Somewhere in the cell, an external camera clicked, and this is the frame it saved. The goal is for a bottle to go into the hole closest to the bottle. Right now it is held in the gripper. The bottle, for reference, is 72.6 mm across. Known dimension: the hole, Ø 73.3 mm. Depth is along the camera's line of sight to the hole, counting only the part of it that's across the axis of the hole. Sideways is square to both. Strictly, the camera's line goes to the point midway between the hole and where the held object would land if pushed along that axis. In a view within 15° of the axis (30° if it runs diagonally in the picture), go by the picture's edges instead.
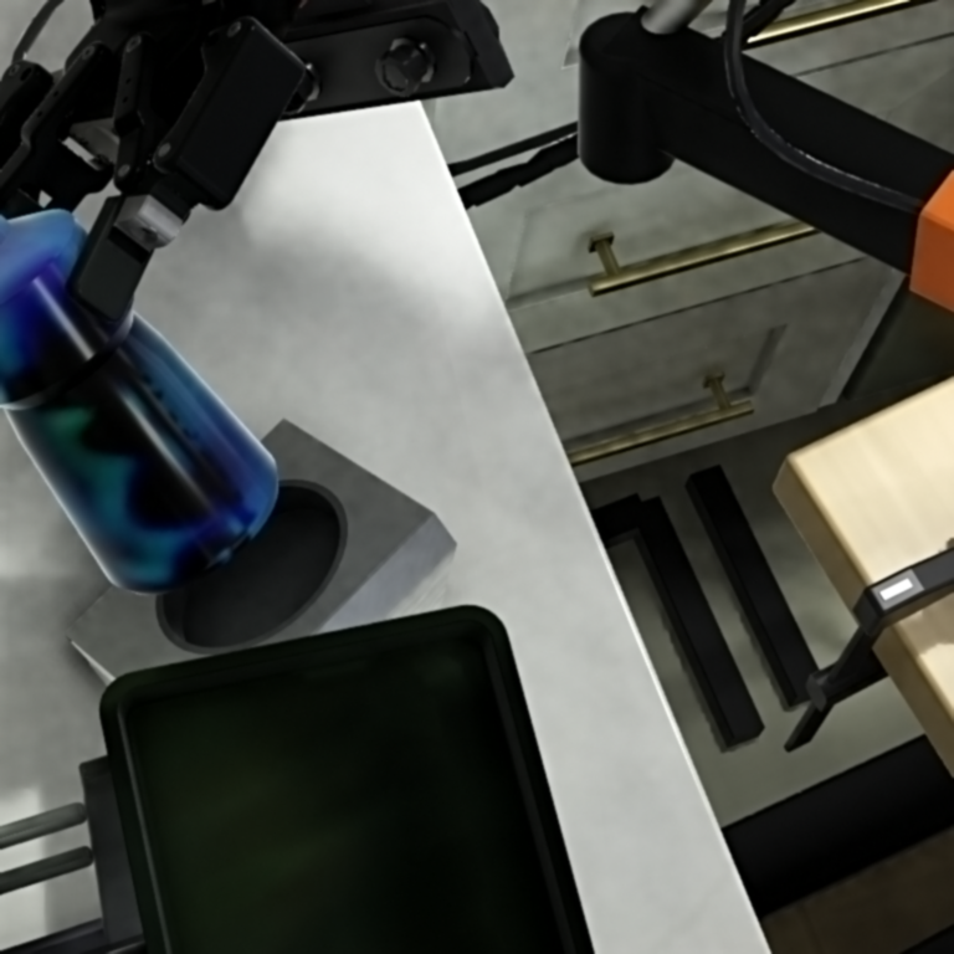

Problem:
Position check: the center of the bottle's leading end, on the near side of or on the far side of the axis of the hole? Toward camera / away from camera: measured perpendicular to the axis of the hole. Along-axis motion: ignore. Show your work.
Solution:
Leading end at (199,528), hole at (250,565)
Gap along the axis ≈ 21.9 mm
Pushed straight in, it lands at (229,565)
Its miss has a component of 12.7 px to the far side
Scale that way ≈ 1.72 px/mm
Offset = 12.7 / 1.72 = 7.4 mm
So: Far side
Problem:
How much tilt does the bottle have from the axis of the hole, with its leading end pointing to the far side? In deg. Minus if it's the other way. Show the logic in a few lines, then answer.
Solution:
Leading end at (199,528)
50 mm back along its center line: (120,426)
If it were straight, that would be at (124,438)
The difference has a component of 14.4 px to the far side
At about 1.64 px/mm, that's 14.4 / 1.64 = 8.8 mm
Its tail end leans asin(8.8 / 50) = 10° that way, so its leading end points to the near side
So: -10
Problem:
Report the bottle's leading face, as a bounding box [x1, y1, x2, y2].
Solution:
[119, 462, 279, 596]
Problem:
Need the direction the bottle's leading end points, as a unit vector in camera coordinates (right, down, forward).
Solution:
[0.49, 0.72, 0.50]
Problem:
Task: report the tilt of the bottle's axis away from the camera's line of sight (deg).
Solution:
63 degrees
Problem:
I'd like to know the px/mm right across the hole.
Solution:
2.8
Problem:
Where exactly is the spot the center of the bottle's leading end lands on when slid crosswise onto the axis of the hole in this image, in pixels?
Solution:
(219,527)
